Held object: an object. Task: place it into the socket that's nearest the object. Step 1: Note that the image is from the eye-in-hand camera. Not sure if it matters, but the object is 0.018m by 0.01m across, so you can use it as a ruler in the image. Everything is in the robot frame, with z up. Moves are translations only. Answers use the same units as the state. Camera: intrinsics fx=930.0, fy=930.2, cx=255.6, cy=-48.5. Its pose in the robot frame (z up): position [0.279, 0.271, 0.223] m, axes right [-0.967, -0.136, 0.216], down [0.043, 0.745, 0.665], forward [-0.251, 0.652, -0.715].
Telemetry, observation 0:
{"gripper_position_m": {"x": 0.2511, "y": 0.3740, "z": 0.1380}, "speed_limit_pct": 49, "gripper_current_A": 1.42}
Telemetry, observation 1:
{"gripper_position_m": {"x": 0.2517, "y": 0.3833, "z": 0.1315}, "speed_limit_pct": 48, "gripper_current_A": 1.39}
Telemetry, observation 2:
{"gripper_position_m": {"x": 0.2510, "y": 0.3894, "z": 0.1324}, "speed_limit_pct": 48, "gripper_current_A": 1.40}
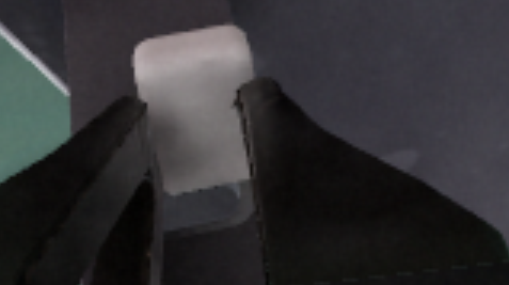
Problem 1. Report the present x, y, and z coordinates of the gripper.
{"x": 0.2510, "y": 0.3894, "z": 0.1324}

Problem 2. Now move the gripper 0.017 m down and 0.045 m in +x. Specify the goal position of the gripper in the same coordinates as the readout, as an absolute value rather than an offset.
{"x": 0.2960, "y": 0.3894, "z": 0.1154}

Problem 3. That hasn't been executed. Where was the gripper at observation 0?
{"x": 0.2511, "y": 0.3740, "z": 0.1380}
